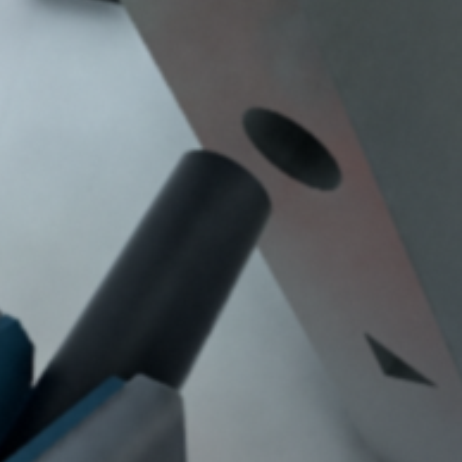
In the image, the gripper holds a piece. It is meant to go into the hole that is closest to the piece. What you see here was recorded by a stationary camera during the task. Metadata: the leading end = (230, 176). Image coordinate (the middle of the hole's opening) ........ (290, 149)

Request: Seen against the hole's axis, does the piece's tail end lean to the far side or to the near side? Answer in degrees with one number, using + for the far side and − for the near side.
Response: -7.7
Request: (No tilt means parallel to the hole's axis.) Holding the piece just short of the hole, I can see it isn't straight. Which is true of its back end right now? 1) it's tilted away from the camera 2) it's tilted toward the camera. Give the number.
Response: 2
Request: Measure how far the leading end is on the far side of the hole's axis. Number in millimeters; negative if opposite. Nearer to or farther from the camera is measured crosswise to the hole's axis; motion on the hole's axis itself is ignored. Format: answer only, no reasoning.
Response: -4.3
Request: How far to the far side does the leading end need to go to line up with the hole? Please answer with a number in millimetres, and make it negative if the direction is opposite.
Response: +4.3
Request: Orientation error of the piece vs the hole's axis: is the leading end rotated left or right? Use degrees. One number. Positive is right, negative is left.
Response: -5.4
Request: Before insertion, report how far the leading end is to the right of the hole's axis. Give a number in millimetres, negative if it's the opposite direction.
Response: -4.4
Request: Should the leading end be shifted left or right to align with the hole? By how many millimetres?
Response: 4.4 mm right
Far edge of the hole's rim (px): (276, 167)
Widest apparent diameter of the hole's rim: 120 px
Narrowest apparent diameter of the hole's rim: 48 px
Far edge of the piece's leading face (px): (217, 196)
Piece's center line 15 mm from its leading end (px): (175, 271)
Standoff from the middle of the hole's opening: 10.4 mm
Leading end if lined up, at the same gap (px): (250, 207)
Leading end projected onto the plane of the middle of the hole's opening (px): (272, 119)
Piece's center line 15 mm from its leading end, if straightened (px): (163, 269)
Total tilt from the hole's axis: 9.4°
